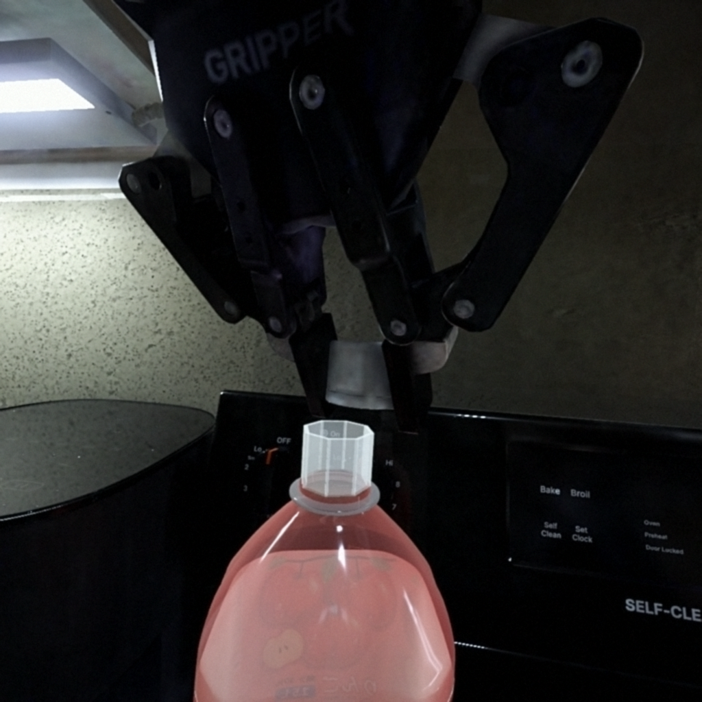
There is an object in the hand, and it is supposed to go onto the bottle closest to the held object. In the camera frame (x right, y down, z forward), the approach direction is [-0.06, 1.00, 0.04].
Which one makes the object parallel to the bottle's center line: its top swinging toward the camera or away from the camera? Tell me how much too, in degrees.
toward, 1°
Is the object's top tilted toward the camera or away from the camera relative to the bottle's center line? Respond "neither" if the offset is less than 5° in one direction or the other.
neither
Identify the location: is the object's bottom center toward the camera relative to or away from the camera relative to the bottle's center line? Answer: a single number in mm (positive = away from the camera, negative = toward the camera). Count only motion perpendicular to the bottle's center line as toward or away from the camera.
7
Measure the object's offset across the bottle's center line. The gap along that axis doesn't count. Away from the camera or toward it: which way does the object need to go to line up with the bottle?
toward
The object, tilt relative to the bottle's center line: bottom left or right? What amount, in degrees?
0°
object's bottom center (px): x=366, y=402
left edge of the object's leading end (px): x=325, y=399
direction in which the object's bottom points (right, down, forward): [-0.05, 1.00, 0.02]
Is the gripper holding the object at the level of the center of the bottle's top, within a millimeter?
no
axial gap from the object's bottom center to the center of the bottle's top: 9 mm
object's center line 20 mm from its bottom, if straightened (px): x=369, y=350
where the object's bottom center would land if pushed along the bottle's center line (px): x=365, y=425
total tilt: 1°
